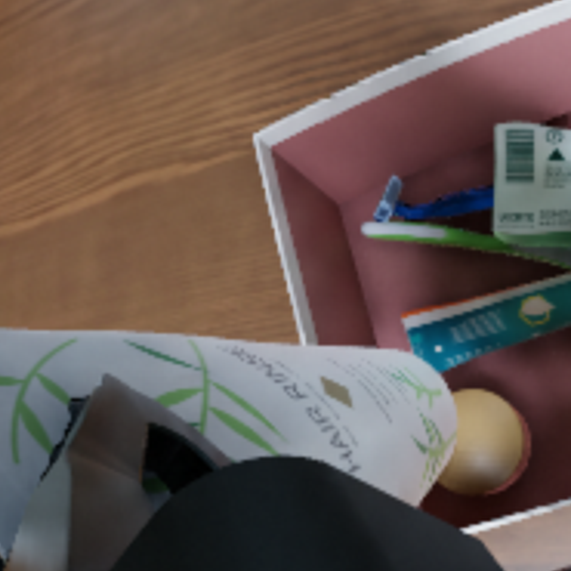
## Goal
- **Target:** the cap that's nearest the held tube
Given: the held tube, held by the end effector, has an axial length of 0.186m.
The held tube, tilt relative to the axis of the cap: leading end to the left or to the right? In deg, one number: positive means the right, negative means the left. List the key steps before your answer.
Leading end at (385, 423)
50 mm back along its center line: (342, 436)
If it were straight, that would be at (322, 404)
The difference has a component of 18.1 px to the right
At about 3.39 px/mm, that's 18.1 / 3.39 = 5.3 mm
Its rear end leans asin(5.3 / 50) = 6° that way, so its leading end points to the left
So: -6

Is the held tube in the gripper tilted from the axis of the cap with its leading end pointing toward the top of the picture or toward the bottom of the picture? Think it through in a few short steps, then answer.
Leading end at (385, 423)
50 mm back along its center line: (342, 436)
If it were straight, that would be at (322, 404)
The difference has a component of 31.8 px toward the bottom of the picture
At about 3.67 px/mm, that's 31.8 / 3.67 = 8.7 mm
Its rear end leans asin(8.7 / 50) = 10° that way, so its leading end points toward the top of the picture
So: up

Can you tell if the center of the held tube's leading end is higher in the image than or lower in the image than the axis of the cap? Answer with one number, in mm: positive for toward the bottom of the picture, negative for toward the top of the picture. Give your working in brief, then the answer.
Leading end at (385, 423), cap at (470, 441)
Gap along the axis ≈ 94.8 mm
Pushed straight on, it lands at (458, 444)
Its miss has a component of 2.1 px toward the bottom of the picture
Scale that way ≈ 2.24 px/mm
Offset = 2.1 / 2.24 = 0.9 mm
So: 0.9
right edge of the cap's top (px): (523, 439)
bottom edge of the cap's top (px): (471, 495)
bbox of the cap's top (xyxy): [420, 388, 523, 495]
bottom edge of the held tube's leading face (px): (389, 495)
